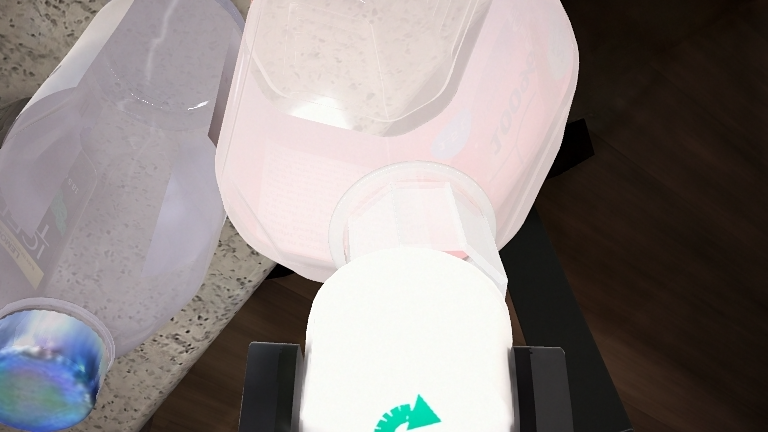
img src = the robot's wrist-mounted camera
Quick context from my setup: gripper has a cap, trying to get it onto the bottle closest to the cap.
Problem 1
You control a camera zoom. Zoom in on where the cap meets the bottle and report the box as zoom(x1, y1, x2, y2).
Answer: zoom(180, 32, 580, 432)
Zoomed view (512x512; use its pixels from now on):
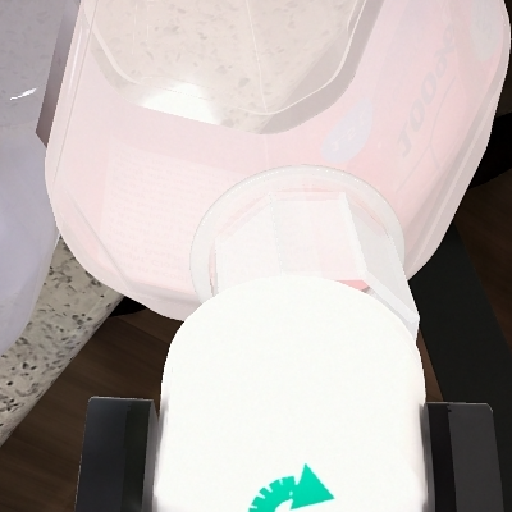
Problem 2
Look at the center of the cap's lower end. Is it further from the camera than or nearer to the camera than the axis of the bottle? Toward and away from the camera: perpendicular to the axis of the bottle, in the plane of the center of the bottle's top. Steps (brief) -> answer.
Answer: Leading end at (293, 380), bottle at (318, 351)
Gap along the axis ≈ 5.6 mm
Pushed straight on, it lands at (288, 352)
Its miss has a component of 3.9 px nearer to the camera
Scale that way ≈ 5.85 px/mm
Offset = 3.9 / 5.85 = 0.7 mm
=> nearer
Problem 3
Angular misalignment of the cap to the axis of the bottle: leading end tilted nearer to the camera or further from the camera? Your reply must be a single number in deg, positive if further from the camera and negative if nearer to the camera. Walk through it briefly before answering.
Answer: Leading end at (293, 380)
20 mm back along its center line: (293, 500)
If it were straight, that would be at (311, 500)
The difference has a component of 2.2 px nearer to the camera
At about 6.29 px/mm, that's 2.2 / 6.29 = 0.3 mm
Its back end leans asin(0.3 / 20) = 1° that way, so its leading end points further from the camera
=> 1
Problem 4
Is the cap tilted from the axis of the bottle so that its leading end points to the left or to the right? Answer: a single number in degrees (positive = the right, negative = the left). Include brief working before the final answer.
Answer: Leading end at (293, 380)
20 mm back along its center line: (293, 500)
If it were straight, that would be at (311, 500)
The difference has a component of 18.6 px to the left
At about 9.05 px/mm, that's 18.6 / 9.05 = 2.1 mm
Its back end leans asin(2.1 / 20) = 6° that way, so its leading end points to the right
=> 6
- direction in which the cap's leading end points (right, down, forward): [0.03, -0.54, 0.84]
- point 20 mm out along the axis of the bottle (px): (339, 461)
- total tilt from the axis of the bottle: 6 degrees
